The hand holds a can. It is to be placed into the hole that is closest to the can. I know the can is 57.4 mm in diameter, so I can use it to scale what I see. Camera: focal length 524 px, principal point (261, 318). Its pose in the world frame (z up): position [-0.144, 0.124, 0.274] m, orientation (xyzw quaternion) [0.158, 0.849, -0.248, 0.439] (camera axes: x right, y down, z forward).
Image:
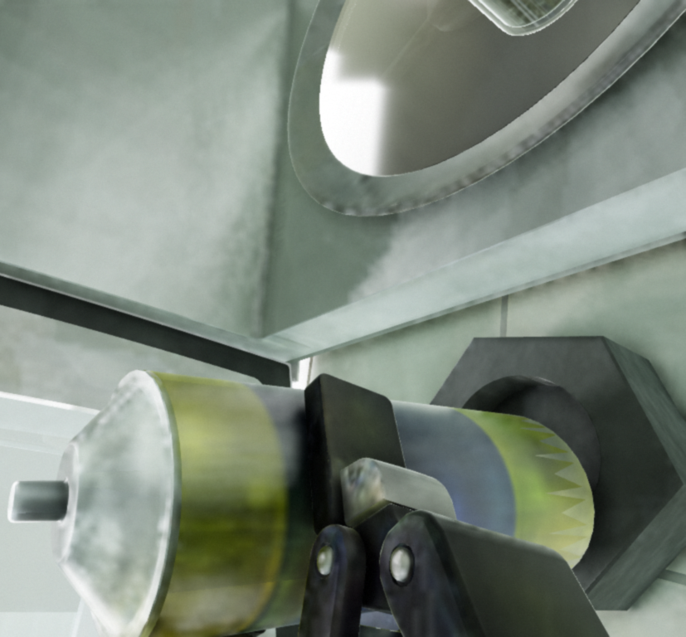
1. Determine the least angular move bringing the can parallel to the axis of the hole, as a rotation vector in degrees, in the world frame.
[6, -3, 0]
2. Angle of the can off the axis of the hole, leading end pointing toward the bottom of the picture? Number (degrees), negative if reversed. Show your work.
Leading end at (510, 495)
50 mm back along its center line: (413, 496)
If it were straight, that would be at (415, 476)
The difference has a component of 19.5 px toward the bottom of the picture
At about 3.32 px/mm, that's 19.5 / 3.32 = 5.9 mm
Its back end leans asin(5.9 / 50) = 7° that way, so its leading end points toward the top of the picture
Answer: -7
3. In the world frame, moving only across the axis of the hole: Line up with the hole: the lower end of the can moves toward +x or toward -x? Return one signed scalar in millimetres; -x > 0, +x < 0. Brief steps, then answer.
Move toward the bottom of the picture ≈ -15.9 mm, along [0.48, 0.88, 0.00]
Move away from the viewer ≈ 9.9 mm, along [0.88, -0.48, 0.00]
x: -15.9 × 0.48 + 9.9 × 0.88 = 1.1 mm
Answer: -1.1
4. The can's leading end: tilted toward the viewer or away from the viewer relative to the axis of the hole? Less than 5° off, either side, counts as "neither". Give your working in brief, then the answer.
Leading end at (510, 495)
50 mm back along its center line: (413, 496)
If it were straight, that would be at (415, 476)
The difference has a component of 0.8 px toward the viewer
At about 2.59 px/mm, that's 0.8 / 2.59 = 0.3 mm
Its back end leans asin(0.3 / 50) = 0° that way
Answer: neither
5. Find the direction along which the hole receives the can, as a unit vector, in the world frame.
[0.00, 0.00, -1.00]
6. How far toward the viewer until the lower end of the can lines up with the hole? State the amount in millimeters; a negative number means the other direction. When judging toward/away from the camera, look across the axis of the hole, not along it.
-9.9
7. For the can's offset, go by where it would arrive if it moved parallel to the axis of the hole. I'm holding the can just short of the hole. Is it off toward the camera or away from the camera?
It's off toward the camera.
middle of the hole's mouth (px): (515, 452)
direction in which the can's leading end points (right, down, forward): [0.84, 0.17, 0.51]
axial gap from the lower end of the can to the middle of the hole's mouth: 15.2 mm
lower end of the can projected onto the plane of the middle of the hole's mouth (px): (534, 500)
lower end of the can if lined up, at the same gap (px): (491, 446)
